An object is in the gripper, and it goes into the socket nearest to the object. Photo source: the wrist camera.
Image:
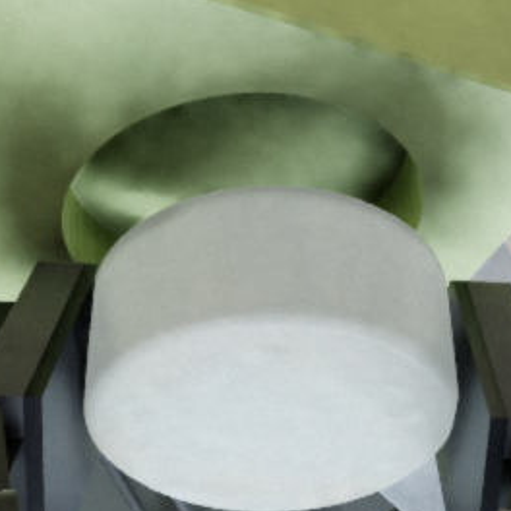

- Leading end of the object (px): (270, 298)
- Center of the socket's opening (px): (245, 221)
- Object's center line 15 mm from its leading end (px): (272, 413)
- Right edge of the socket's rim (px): (423, 201)
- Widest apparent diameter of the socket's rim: 362 px
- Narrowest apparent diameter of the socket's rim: 230 px
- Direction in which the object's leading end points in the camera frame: [-0.04, -0.80, 0.59]
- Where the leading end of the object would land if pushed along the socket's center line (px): (264, 240)
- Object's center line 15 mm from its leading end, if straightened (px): (284, 413)

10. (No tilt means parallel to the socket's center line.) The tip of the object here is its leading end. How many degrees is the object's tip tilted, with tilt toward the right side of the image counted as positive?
5°

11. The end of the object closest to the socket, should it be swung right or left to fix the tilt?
It should be swung left.

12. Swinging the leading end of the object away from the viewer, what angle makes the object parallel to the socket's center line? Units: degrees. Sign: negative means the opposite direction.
-1

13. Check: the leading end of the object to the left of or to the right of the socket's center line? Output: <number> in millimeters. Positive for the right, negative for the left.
+1.9

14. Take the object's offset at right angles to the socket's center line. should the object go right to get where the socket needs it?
no

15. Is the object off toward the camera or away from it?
away

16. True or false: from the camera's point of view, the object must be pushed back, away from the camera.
False
